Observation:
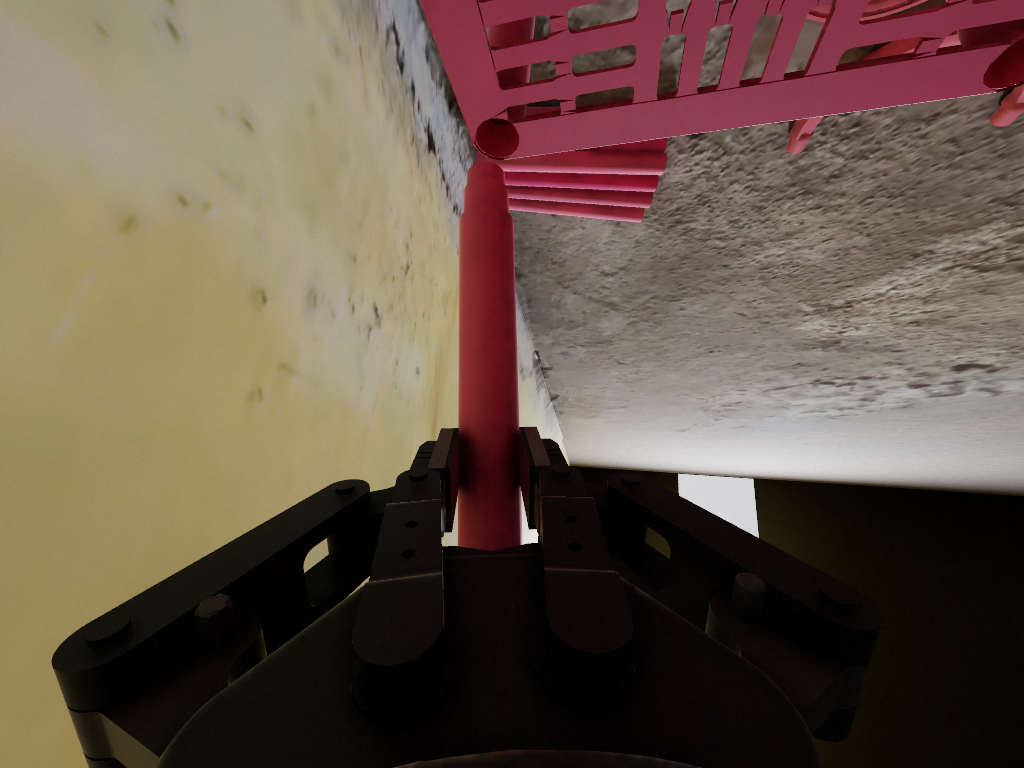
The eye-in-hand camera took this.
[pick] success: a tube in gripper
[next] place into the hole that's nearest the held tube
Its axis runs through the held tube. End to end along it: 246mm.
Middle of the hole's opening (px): [497, 138]
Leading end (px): [485, 176]
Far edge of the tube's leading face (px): [484, 189]
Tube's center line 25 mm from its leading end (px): [486, 223]
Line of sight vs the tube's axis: 50°
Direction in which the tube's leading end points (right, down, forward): [-0.02, -0.98, 0.22]
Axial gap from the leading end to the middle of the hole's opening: 0.0234 m
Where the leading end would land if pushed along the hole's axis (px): [490, 138]
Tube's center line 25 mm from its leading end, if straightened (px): [480, 220]
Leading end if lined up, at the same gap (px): [492, 176]
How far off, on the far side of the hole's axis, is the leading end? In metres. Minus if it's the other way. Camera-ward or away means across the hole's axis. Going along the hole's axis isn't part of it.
0.0006
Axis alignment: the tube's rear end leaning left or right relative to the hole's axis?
Right
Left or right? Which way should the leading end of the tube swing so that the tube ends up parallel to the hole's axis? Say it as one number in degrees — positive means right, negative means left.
7
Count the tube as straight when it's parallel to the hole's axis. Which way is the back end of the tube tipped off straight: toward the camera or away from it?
The back end is tipped away from the camera.
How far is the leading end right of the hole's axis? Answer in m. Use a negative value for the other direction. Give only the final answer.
-0.0032
